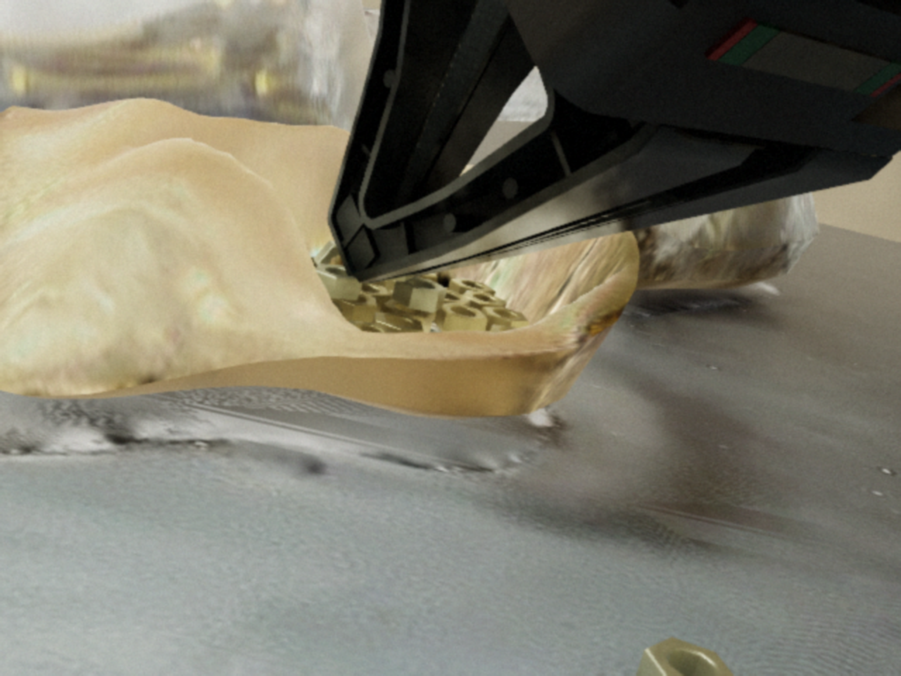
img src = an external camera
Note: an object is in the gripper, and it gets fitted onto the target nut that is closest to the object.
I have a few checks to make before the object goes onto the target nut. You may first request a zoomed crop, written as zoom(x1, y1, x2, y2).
zoom(300, 200, 450, 350)
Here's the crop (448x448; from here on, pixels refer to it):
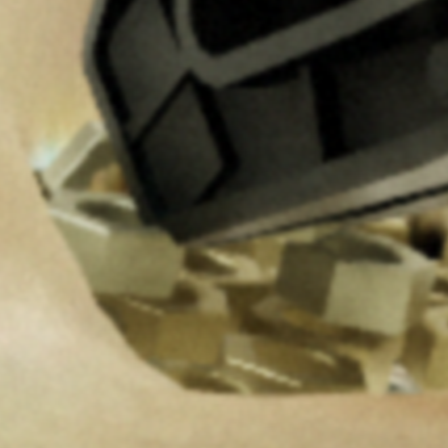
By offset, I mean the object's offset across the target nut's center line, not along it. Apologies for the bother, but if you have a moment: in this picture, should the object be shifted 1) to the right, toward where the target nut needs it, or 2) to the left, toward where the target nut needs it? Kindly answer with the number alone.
1
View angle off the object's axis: 78°
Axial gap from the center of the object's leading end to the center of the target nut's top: 4.7 mm
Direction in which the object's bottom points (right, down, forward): [-0.18, 0.95, 0.26]
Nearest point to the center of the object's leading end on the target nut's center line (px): (315, 276)
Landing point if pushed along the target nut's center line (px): (242, 300)
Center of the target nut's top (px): (295, 357)
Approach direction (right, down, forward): [-0.24, 0.93, 0.28]
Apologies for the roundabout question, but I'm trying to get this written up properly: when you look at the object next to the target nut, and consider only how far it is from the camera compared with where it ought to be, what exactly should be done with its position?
Move it closer to the camera
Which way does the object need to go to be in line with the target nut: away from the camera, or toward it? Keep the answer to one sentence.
It needs to go toward the camera.
